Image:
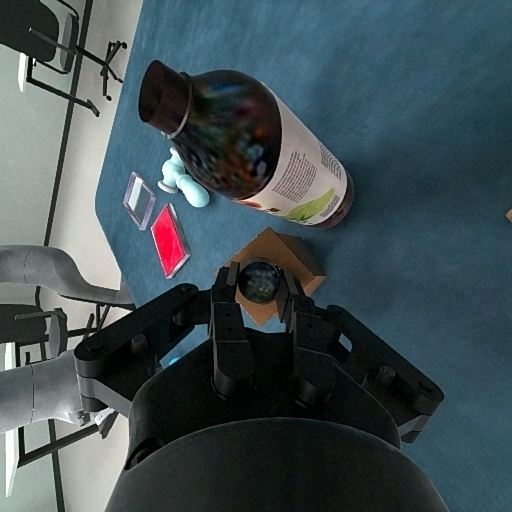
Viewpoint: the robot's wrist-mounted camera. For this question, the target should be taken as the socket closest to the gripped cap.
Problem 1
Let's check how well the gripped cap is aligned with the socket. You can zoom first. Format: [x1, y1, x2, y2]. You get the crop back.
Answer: [210, 210, 320, 320]
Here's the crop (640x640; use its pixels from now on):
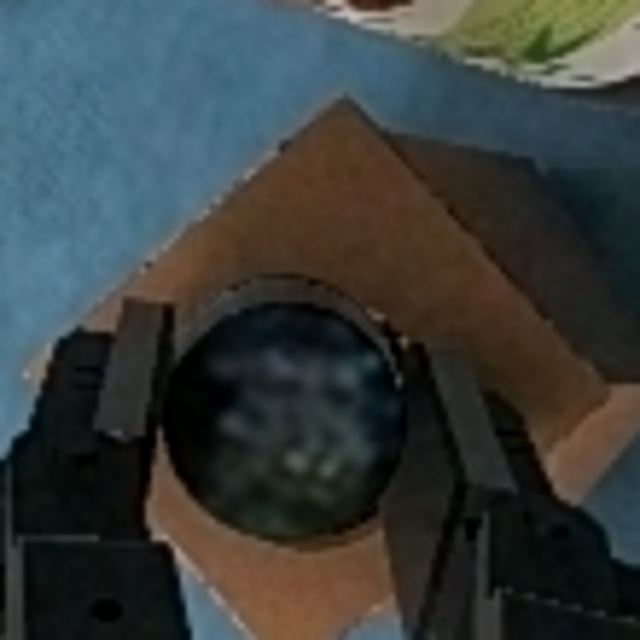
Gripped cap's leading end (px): (279, 384)
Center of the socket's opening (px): (311, 421)
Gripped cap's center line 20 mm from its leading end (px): (285, 432)
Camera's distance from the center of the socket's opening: 18.3 cm
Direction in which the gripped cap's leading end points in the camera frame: [-0.03, -0.19, 0.98]
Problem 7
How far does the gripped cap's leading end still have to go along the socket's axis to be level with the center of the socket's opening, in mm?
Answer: Can't tell exactly from nearly end-on: roughly 1 to 20 mm. A side view would help.
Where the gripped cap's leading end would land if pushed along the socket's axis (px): (280, 383)
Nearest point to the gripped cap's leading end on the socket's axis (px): (311, 423)
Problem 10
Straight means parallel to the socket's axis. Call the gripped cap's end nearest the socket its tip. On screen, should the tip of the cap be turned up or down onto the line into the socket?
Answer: down
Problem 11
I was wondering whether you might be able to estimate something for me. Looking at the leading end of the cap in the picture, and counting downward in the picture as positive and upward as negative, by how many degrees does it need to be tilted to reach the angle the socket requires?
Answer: +15°
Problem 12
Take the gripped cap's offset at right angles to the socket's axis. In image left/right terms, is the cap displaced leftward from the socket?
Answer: Yes
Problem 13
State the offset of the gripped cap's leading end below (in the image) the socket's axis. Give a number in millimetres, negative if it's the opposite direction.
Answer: -5.1
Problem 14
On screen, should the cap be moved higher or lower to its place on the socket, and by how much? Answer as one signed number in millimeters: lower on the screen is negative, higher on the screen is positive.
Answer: -5.1 mm
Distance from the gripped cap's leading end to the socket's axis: 6.6 mm
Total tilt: 15°
